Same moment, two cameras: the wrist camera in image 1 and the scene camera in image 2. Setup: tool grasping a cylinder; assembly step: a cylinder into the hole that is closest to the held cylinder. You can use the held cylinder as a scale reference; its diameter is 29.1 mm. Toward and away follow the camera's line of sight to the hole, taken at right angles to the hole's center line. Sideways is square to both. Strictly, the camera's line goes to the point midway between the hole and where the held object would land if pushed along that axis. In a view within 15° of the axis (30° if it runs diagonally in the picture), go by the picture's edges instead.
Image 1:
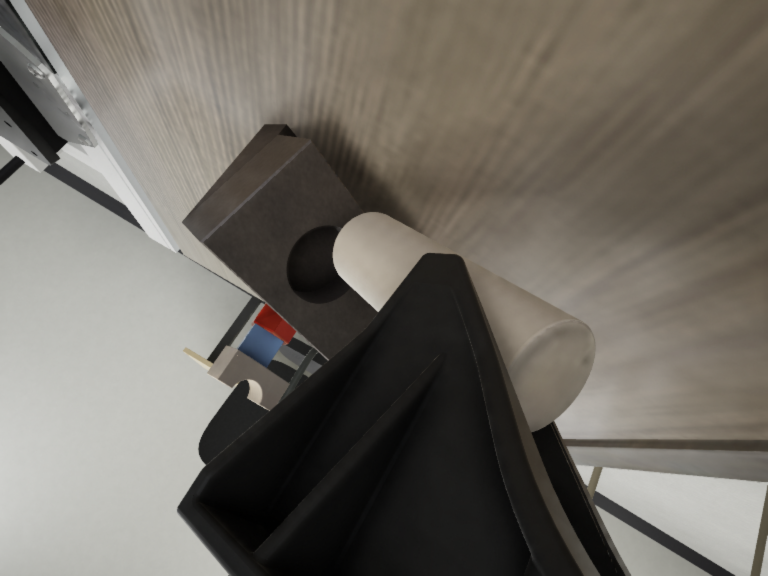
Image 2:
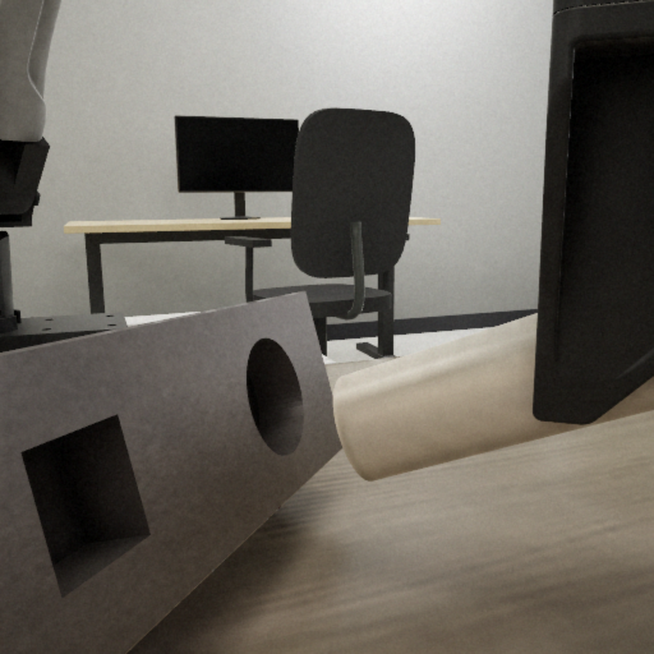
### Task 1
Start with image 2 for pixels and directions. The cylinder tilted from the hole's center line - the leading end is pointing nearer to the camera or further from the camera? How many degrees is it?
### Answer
1° further

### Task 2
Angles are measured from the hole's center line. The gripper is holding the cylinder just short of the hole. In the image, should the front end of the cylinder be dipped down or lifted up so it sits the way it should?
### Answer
up

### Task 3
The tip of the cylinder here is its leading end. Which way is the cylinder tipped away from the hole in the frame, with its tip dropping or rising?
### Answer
dropping

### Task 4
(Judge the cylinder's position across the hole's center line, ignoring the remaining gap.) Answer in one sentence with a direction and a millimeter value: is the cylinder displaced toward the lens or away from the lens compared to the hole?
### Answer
It is displaced 5.0 mm away from the lens.

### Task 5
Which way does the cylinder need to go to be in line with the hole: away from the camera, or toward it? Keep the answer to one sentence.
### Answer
It needs to go toward the camera.
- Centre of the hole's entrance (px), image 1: [325, 265]
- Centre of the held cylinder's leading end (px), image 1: [368, 250]
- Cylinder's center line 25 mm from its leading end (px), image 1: [402, 274]
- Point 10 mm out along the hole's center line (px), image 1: [336, 272]
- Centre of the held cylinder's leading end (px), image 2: [358, 427]
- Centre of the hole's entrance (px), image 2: [277, 396]
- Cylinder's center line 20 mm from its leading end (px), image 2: [426, 407]
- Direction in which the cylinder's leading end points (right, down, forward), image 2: [-0.88, 0.31, 0.36]
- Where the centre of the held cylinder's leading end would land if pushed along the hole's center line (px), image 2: [293, 439]
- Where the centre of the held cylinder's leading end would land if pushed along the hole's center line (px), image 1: [344, 238]
